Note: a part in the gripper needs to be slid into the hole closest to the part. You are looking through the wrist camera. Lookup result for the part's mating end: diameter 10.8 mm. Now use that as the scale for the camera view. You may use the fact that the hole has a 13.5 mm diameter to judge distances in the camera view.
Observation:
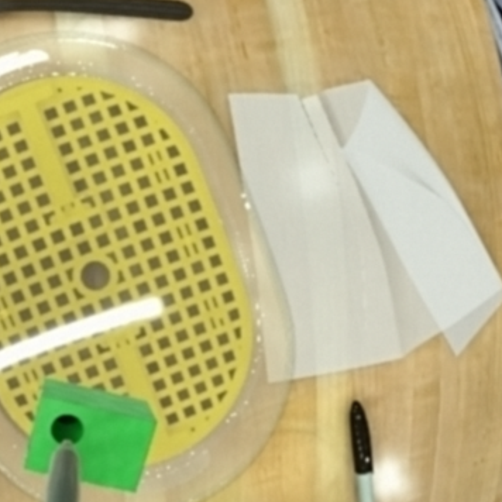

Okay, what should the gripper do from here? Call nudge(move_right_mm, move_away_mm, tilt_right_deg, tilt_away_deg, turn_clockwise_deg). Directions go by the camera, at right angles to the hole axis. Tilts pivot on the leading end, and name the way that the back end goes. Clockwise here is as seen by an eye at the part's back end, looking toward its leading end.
nudge(-0.1, -4.5, 2, 0, 0)
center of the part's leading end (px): (67, 442)
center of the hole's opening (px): (67, 430)
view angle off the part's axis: 22°
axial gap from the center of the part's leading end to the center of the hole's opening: 2 mm
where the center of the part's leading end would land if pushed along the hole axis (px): (67, 440)
